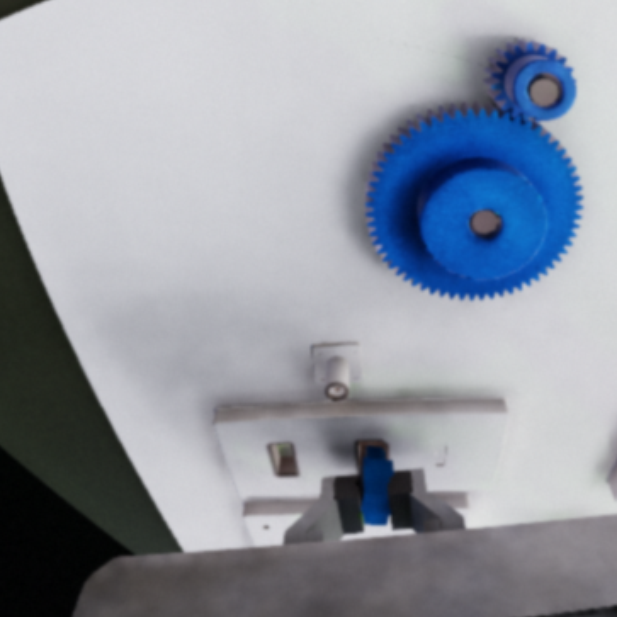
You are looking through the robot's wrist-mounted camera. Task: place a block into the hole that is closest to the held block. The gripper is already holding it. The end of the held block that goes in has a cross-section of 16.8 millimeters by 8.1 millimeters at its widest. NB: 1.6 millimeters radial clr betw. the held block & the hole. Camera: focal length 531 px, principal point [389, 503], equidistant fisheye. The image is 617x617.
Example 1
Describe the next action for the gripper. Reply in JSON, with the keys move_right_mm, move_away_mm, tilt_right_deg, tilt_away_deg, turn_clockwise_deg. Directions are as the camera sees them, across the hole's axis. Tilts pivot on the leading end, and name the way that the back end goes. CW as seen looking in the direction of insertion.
{"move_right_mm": 0.0, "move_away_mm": -0.6, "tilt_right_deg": -1, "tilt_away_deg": 0, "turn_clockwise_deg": -11}
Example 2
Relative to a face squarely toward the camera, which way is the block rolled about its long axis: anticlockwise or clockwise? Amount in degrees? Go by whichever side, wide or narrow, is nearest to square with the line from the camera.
clockwise, 12°
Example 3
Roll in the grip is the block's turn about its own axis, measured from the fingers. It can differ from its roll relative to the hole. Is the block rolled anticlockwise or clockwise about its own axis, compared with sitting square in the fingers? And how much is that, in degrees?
clockwise, 15°
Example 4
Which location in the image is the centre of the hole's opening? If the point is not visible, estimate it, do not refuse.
[372, 457]
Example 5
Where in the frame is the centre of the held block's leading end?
[372, 459]
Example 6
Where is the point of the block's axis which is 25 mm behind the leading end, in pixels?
[375, 509]
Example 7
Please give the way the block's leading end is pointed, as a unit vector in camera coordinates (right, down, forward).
[-0.06, -0.82, 0.57]
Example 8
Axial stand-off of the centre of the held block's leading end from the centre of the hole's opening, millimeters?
0.5 mm
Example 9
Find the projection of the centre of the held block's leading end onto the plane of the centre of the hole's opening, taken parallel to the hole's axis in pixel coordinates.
[372, 458]
